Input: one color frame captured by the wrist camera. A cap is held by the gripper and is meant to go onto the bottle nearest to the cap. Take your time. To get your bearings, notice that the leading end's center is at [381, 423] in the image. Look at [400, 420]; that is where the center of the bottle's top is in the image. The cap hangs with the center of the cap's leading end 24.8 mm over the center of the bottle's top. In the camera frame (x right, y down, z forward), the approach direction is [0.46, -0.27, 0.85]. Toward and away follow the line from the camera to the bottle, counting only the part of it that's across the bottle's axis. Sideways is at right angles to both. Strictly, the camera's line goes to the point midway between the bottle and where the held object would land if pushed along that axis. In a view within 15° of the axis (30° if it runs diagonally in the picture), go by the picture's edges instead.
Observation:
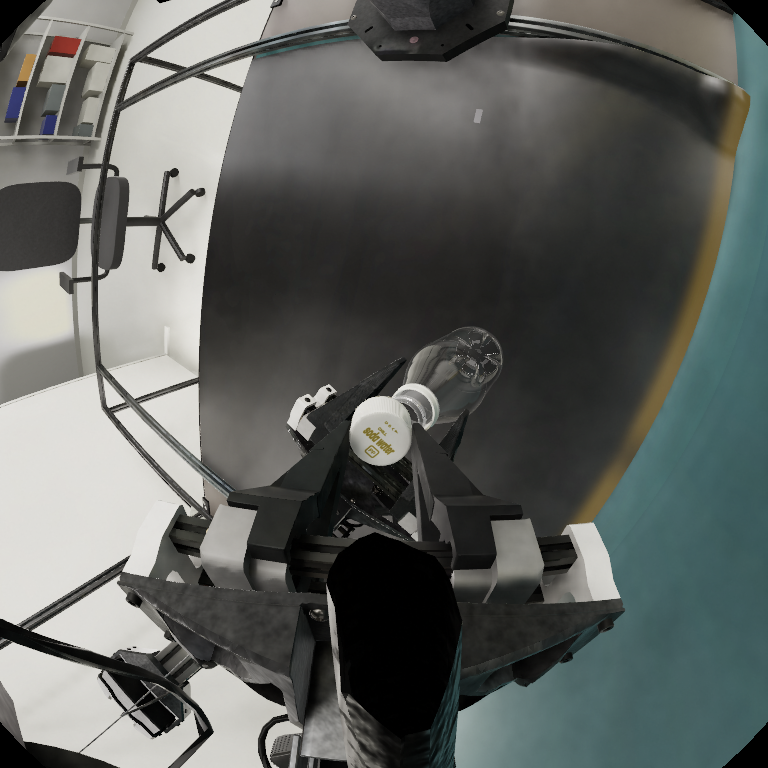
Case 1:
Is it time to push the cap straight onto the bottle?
Not yet. Swing the cap's back end 19 degrees toward the top of the picture and 18 degrees to the far side, pivoting on its leading end. Shift the cap 5.3 mm toward the bottom of the picture and 5.7 mm to the far side. Then slide it straight on.
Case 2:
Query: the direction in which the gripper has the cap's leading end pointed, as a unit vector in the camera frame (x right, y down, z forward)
[0.02, -0.33, 0.94]
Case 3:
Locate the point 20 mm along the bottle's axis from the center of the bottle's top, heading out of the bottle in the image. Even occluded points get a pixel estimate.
[385, 433]
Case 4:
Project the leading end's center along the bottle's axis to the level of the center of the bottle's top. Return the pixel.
[401, 407]
